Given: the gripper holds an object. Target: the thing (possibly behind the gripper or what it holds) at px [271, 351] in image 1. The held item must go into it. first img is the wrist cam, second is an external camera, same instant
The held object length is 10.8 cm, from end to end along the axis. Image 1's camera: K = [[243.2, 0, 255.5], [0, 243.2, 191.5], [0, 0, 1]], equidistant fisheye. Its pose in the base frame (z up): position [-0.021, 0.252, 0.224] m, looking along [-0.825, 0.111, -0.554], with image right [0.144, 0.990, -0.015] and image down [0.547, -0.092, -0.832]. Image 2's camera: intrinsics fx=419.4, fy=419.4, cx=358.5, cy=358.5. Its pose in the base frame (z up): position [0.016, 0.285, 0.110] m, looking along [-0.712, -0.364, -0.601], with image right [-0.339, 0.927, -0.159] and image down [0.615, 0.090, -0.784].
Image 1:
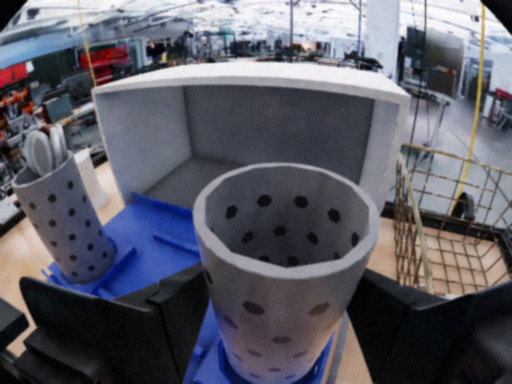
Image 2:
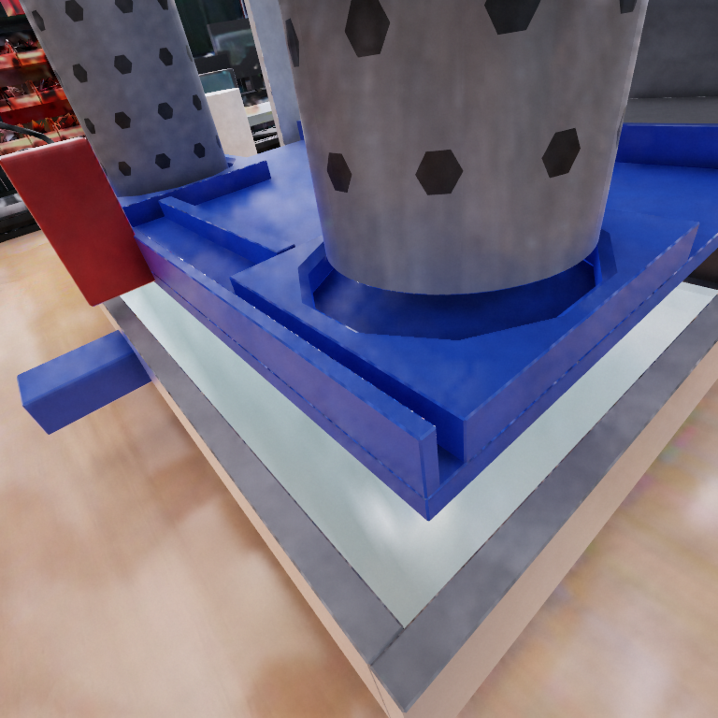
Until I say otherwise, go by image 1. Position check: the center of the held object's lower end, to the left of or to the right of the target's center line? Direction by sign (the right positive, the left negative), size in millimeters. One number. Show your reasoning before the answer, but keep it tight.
Bottom at [272, 344], target at [271, 351]
Gap along the axis ≈ 2.6 mm
Pushed straight in, it lands at [272, 345]
Its miss has a component of 0.3 px to the right
Scale that way ≈ 1.59 px/mm
Offset = 0.3 / 1.59 = 0.2 mm
So: 0.2
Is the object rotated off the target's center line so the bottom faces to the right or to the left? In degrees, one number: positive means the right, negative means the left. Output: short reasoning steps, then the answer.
Bottom at [272, 344]
50 mm back along its center line: [277, 304]
If it were straight, that would be at [276, 307]
The difference has a component of 0.9 px to the right
At about 2.15 px/mm, that's 0.9 / 2.15 = 0.4 mm
Its tail end leans asin(0.4 / 50) = 0° that way
So: 0
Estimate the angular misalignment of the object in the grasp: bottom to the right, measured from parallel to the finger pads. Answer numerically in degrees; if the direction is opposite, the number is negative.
0
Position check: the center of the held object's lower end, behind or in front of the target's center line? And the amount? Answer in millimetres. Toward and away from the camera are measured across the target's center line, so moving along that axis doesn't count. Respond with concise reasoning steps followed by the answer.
Image 1: bottom at [272, 344], target at [271, 351]
Image 2: bottom at [453, 233], target at [444, 251]
Let g be the gap along the axis, d the offset away from image 1's camera, and s the offset to the right in image 1
s ≈ 0.2 mm
In image 1 it looks 4.8 mm out along the axis: 0.32 g + 0.95 d = 4.8
In image 2 it looks 3.8 mm out along the axis: 0.91 g + 0.36 d - 0.19 s = 3.8
Solving: g = 2.6 mm, d = 4.2 mm
So: 4.2 mm behind
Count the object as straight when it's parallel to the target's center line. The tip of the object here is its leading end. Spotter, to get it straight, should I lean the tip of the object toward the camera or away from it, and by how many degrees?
Away from the camera, 2°
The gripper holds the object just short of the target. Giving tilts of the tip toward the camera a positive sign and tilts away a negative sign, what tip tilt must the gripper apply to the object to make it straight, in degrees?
-2°
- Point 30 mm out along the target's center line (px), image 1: [273, 333]
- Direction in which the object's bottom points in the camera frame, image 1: [0.00, 0.85, 0.53]
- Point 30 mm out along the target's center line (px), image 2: [438, 96]
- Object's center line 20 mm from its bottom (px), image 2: [452, 134]
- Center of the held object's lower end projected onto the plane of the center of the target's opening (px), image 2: [453, 244]
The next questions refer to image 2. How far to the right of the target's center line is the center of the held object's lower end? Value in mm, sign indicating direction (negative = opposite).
2.1
